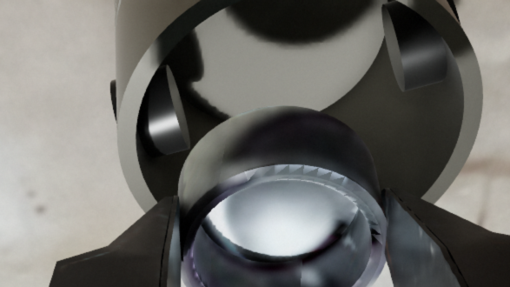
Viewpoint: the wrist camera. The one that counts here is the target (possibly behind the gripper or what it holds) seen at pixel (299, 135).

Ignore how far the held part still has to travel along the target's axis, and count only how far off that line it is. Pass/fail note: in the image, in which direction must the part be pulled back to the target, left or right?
Right

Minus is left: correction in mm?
5 mm

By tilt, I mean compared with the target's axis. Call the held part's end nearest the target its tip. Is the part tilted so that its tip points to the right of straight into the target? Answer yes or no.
yes

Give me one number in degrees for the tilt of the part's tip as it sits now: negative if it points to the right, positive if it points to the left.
-3°

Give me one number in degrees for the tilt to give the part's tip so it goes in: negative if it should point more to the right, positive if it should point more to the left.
+3°

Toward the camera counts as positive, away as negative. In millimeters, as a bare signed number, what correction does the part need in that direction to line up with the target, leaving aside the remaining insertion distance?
-5

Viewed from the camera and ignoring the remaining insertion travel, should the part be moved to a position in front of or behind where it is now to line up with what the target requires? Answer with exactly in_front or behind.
behind

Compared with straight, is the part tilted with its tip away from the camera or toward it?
It's tilted with its tip away from the camera.

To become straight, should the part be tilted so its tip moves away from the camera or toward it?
It should be tilted so its tip moves toward the camera.
